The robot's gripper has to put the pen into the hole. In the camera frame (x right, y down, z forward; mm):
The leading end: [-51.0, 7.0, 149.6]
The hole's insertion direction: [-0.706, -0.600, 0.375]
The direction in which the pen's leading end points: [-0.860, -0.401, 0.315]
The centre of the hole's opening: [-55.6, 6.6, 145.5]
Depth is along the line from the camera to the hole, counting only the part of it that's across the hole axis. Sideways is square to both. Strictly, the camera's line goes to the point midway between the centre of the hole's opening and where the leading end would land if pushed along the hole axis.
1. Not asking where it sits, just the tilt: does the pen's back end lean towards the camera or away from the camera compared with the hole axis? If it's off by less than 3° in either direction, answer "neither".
neither
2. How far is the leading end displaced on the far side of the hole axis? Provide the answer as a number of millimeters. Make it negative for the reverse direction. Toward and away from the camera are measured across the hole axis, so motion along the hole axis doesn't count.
+4
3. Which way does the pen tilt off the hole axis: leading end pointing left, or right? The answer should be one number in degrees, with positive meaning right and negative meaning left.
-15
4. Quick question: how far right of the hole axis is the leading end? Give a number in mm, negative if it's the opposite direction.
+4
